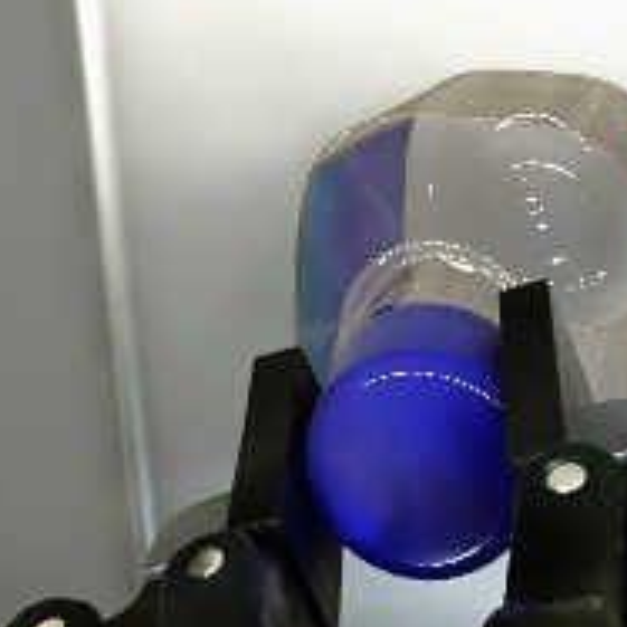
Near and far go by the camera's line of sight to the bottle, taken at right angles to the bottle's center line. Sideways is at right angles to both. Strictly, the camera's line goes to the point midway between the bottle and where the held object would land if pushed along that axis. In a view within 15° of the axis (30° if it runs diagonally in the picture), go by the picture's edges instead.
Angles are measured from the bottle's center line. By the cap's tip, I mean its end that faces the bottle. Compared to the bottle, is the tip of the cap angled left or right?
Left.

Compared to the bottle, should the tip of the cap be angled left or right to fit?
Right.

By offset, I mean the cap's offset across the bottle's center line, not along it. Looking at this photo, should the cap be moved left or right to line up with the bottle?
It should be moved left.
